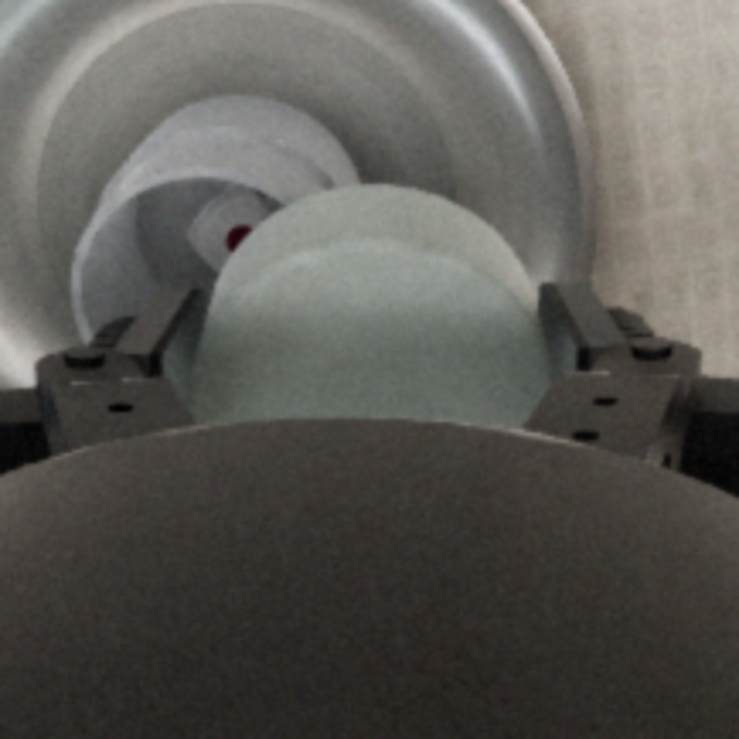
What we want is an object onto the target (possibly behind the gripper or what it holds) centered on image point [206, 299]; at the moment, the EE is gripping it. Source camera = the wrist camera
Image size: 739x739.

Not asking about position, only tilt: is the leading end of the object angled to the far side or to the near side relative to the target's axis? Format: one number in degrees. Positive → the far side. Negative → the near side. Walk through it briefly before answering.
Leading end at (372, 334)
20 mm back along its center line: (371, 398)
If it were straight, that would be at (370, 385)
The difference has a component of 13.2 px to the far side
At about 6.3 px/mm, that's 13.2 / 6.3 = 2.1 mm
Its back end leans asin(2.1 / 20) = 6° that way, so its leading end points to the near side
Answer: -6
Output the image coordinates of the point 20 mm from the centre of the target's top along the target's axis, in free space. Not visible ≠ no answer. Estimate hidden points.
(186, 345)
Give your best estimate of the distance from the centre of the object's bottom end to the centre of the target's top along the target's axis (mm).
4.0
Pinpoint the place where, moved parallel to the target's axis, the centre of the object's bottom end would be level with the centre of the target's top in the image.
(373, 325)
